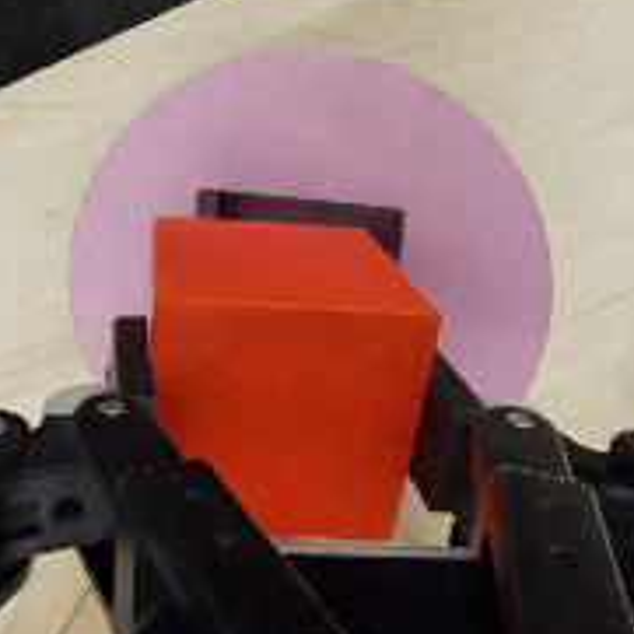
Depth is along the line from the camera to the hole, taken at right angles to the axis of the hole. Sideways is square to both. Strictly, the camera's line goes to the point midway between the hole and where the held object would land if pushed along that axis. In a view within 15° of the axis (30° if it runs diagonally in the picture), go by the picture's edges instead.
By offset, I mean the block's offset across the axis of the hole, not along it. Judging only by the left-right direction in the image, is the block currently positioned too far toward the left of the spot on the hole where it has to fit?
Yes

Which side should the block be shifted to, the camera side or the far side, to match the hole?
The camera side, 5.5 mm.

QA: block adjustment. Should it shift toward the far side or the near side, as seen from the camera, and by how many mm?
Near side, 5.5 mm

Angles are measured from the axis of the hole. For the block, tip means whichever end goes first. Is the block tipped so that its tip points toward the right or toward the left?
Its tip points toward the left.

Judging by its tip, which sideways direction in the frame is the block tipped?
Left

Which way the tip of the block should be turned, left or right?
It should be turned to the right.
